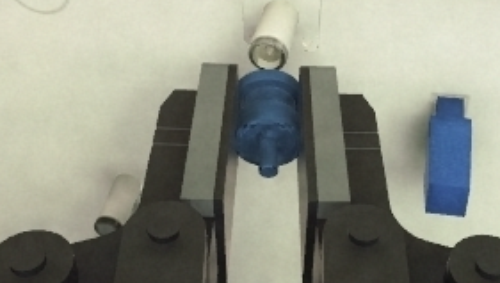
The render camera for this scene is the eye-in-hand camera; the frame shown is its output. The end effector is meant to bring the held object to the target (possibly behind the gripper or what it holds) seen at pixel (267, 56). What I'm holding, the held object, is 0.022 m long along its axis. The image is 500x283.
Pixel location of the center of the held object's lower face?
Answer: (268, 92)

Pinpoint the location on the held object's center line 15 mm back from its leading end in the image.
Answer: (267, 145)

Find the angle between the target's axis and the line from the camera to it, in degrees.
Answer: 38

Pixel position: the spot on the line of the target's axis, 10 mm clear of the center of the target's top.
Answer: (258, 86)

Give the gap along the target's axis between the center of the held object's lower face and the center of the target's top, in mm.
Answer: 7.4

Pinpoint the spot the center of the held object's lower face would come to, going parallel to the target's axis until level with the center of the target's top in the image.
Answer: (274, 70)

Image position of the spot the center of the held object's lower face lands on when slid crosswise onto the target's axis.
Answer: (260, 78)

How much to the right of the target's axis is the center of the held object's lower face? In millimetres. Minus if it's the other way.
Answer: +2.3

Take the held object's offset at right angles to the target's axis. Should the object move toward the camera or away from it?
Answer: toward

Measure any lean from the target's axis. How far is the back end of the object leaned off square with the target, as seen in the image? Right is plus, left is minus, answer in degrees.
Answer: 10°

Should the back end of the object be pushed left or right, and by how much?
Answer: Left, 10°
